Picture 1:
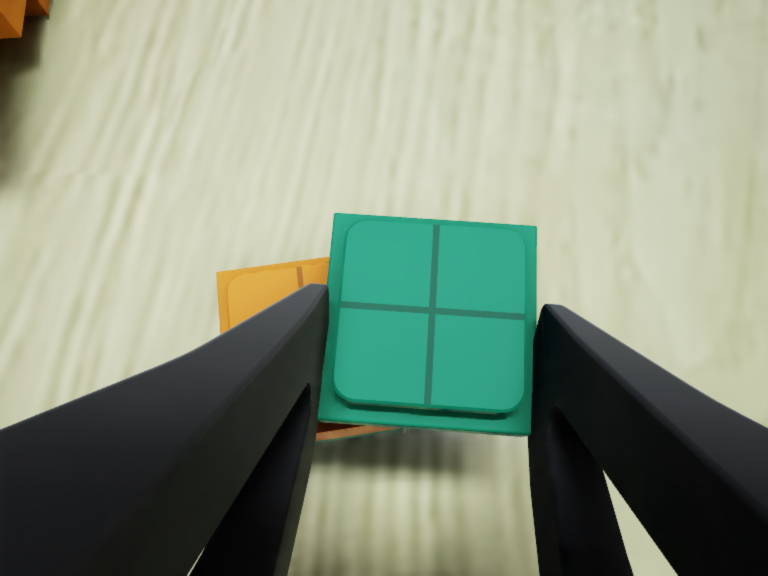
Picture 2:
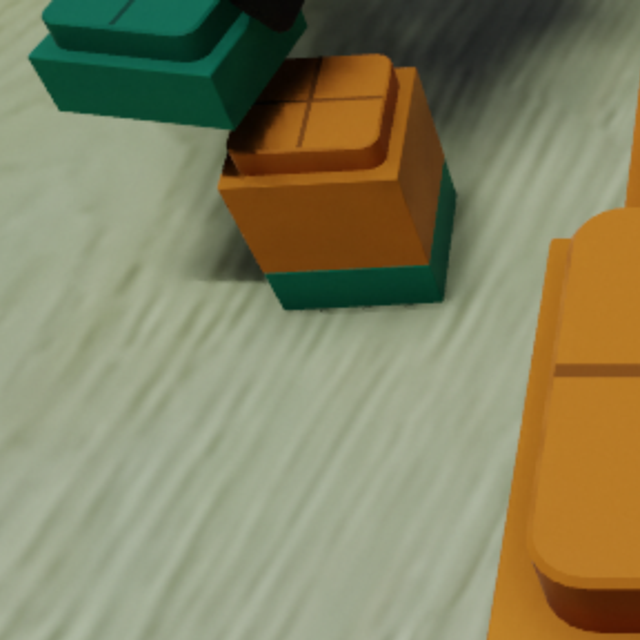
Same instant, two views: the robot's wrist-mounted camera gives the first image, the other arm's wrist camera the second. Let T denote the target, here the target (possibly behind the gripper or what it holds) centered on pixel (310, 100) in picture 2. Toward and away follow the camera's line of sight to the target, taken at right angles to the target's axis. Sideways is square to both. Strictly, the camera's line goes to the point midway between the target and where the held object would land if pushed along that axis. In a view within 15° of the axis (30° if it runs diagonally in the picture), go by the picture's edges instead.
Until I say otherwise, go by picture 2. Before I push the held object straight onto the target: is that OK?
No. Tilt the held object's top 2 degrees left, pivoting on its leading end. Turn it 13 degrees counterclockwise, as seen from its top. Shift the held object 16.7 mm right and 11.1 mm towards the camera. Then guide it straight on.
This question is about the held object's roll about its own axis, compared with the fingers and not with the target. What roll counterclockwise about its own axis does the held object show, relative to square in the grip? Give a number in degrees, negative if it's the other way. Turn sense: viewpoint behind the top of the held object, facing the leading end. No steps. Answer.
1
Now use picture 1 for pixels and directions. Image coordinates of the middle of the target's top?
[306, 336]
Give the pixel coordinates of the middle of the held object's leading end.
[425, 330]
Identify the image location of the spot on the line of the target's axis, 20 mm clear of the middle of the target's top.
[290, 303]
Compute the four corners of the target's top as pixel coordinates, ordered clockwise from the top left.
[223, 274], [373, 253], [396, 403], [233, 427]
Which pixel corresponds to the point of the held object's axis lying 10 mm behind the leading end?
[430, 317]
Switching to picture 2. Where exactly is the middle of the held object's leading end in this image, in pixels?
[188, 67]
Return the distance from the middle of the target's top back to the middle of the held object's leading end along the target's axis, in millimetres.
5.1
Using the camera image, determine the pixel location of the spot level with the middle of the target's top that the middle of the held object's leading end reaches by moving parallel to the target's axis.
[202, 94]
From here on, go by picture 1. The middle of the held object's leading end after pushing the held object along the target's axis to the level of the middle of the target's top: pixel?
[423, 337]
